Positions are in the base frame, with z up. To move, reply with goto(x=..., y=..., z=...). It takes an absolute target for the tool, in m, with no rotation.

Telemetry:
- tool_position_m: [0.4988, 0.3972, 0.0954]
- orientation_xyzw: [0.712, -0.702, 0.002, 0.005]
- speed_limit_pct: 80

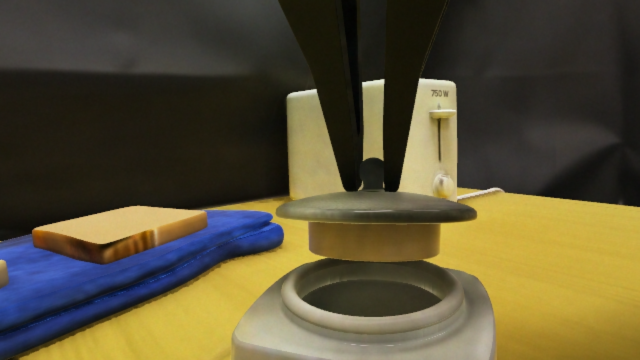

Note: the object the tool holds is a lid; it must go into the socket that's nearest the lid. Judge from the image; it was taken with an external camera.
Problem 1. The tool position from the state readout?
[0.4988, 0.3972, 0.0954]

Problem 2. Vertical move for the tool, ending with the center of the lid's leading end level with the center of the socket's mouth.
goto(x=0.4988, y=0.3972, z=0.0895)

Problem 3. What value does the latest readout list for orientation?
[0.712, -0.702, 0.002, 0.005]
